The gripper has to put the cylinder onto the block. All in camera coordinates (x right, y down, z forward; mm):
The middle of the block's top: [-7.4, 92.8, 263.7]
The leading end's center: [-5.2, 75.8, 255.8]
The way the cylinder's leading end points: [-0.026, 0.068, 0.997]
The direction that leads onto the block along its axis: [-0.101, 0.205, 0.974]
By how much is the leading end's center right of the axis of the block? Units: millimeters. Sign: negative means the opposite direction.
1
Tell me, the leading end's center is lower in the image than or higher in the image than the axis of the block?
higher
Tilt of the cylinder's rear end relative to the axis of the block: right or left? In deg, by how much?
left, 4.3 degrees
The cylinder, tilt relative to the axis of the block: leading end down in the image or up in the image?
up
